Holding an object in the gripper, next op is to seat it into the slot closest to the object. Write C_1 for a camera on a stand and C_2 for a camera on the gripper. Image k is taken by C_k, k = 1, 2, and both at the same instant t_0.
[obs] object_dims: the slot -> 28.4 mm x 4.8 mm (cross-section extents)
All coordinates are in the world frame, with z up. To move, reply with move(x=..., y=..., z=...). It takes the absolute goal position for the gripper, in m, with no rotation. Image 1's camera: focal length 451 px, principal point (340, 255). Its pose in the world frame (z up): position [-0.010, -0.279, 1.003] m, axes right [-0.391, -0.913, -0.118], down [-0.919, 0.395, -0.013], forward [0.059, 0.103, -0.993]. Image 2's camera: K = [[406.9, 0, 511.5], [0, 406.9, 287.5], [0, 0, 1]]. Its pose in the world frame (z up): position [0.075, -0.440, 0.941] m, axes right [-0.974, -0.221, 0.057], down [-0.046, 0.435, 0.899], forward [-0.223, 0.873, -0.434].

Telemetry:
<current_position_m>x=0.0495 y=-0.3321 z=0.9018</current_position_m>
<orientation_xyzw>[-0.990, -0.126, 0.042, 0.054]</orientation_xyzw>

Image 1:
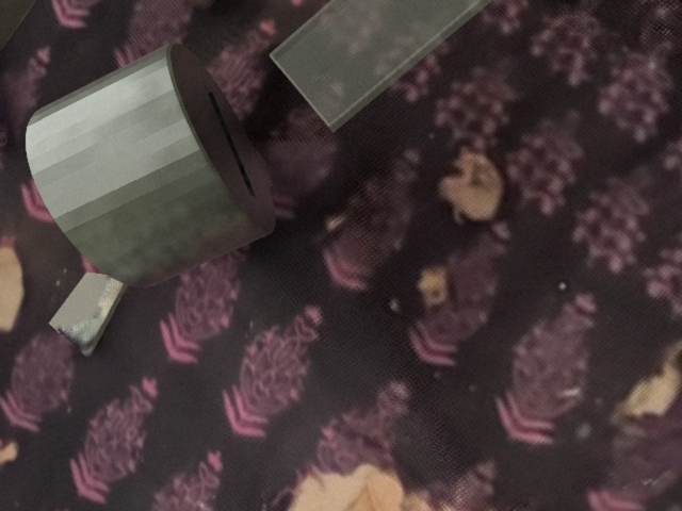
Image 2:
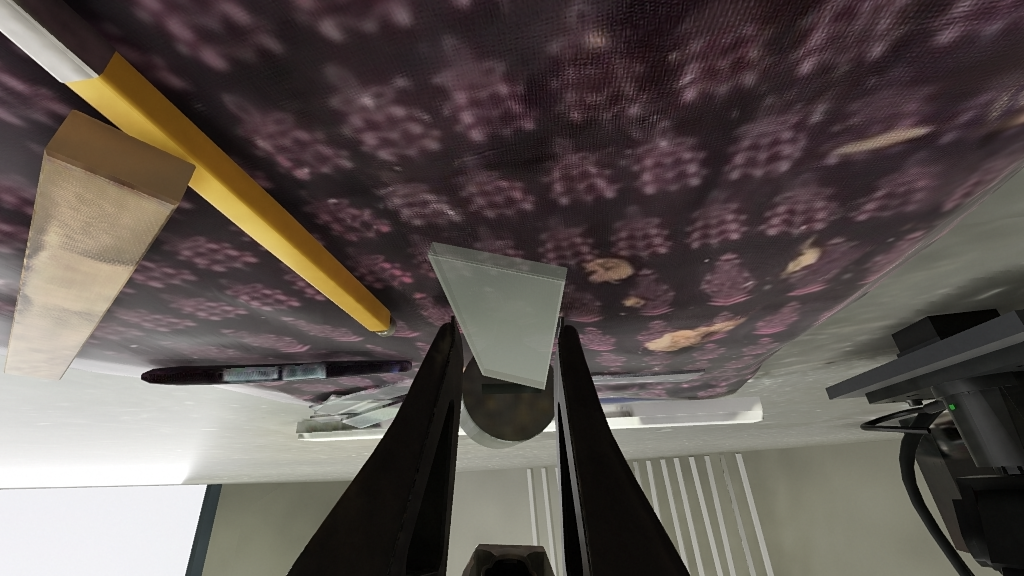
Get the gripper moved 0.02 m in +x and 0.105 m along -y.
move(x=0.0695, y=-0.4371, z=0.9018)
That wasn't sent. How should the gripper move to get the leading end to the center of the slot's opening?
move(x=0.0460, y=-0.3125, z=0.9016)
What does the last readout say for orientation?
[-0.990, -0.126, 0.042, 0.054]
